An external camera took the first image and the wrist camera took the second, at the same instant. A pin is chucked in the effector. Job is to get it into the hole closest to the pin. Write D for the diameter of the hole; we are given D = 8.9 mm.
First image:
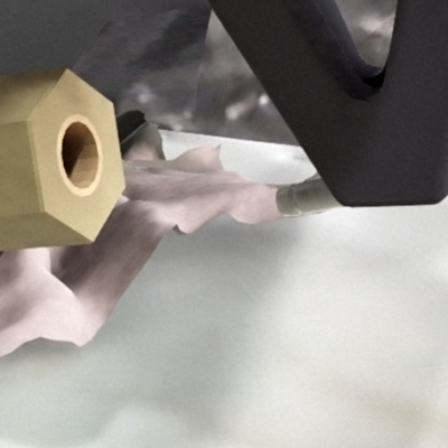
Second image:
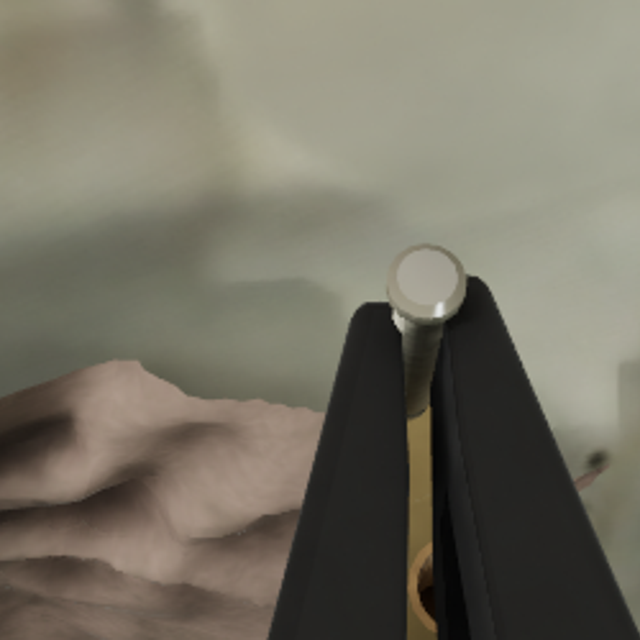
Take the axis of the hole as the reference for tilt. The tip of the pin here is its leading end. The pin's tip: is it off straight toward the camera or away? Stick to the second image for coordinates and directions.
Away, by 5°.
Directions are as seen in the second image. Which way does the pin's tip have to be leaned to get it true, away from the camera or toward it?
Toward
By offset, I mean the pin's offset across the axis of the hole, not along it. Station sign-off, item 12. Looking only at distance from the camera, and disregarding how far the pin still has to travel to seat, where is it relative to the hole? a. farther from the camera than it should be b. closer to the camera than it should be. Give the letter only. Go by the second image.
a
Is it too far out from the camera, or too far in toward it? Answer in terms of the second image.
Too far out from the camera, 8.3 mm.
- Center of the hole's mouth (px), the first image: [80, 155]
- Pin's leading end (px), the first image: [282, 202]
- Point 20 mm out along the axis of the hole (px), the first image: [212, 140]
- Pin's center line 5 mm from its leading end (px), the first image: [316, 195]
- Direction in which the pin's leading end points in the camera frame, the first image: [-0.86, 0.20, 0.48]
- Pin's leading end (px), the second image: [407, 402]
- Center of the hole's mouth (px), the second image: [459, 585]
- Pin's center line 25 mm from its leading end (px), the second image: [423, 301]
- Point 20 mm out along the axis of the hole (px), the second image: [481, 531]
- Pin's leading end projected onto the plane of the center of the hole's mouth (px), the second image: [394, 486]
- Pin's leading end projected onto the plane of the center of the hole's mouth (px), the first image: [122, 216]
